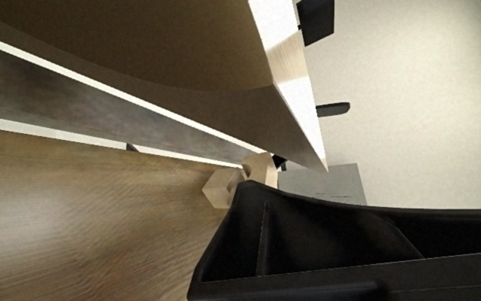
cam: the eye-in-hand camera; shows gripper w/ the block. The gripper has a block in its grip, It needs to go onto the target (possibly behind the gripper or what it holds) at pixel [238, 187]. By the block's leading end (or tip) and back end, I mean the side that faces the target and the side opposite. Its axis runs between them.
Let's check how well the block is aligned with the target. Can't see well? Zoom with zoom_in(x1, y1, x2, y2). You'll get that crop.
zoom_in(200, 120, 310, 230)
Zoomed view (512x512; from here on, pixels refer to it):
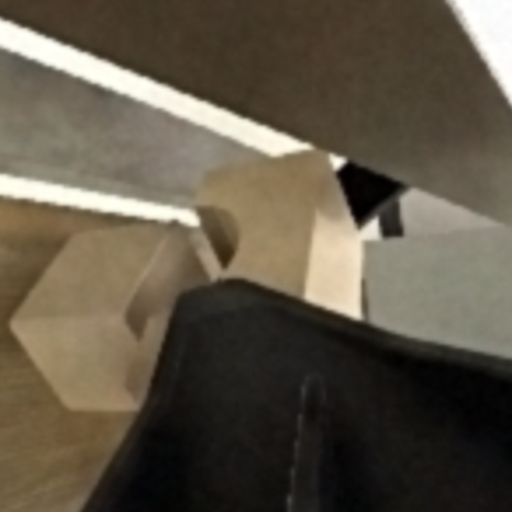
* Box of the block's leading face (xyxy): [122, 171, 248, 494]
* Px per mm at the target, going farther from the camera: 2.5
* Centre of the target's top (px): (180, 312)
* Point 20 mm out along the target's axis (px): (268, 306)
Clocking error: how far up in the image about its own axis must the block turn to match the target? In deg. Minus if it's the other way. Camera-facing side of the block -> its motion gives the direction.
1
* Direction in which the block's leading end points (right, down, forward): [-0.89, 0.22, 0.39]
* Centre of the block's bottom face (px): (199, 311)
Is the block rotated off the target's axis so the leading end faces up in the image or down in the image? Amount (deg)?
3° down
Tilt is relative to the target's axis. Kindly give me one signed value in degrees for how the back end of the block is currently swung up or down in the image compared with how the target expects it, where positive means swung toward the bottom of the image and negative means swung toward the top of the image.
-3°
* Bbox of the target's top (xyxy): [120, 213, 228, 419]
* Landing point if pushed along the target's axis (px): (180, 312)
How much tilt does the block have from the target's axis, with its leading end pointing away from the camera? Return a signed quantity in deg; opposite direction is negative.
-5
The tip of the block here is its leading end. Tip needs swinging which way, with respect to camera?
Away from the camera.
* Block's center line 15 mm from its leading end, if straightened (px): (265, 306)
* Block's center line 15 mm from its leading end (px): (267, 301)
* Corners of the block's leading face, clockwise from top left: (204, 171), (248, 263), (191, 494), (122, 384)
